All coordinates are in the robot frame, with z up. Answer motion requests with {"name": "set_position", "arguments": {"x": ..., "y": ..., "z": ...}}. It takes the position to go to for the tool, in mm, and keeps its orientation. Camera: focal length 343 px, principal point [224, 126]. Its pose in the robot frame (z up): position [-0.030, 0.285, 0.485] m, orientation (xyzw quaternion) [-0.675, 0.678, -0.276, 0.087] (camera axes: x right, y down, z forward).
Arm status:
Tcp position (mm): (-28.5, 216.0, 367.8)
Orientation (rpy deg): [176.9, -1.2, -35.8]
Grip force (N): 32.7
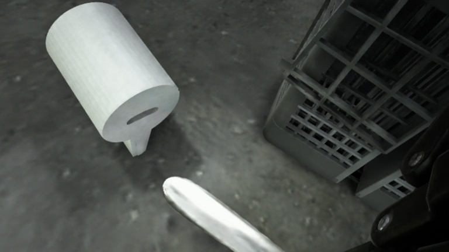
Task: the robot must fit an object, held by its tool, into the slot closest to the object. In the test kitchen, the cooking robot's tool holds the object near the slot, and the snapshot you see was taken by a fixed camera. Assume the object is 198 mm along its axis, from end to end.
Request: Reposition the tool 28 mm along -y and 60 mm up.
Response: {"name": "set_position", "arguments": {"x": -28.5, "y": 188.0, "z": 427.8}}
